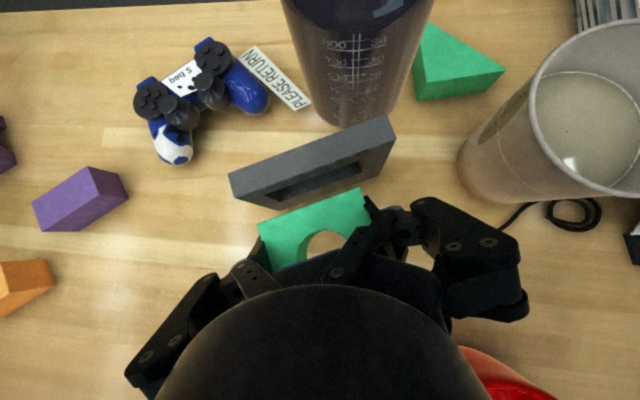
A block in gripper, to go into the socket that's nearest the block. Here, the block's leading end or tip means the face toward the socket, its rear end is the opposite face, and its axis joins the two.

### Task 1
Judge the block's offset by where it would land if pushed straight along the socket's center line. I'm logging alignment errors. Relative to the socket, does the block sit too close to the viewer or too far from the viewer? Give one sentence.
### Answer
It sits too close to the viewer.

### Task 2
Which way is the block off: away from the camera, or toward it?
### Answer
toward

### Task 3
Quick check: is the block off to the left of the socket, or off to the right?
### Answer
It's off to the left.

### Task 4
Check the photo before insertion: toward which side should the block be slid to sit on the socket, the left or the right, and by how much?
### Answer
The right, 10.4 mm

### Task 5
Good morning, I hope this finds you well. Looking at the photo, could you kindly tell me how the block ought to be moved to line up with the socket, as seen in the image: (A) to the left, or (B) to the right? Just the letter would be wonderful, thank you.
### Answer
B
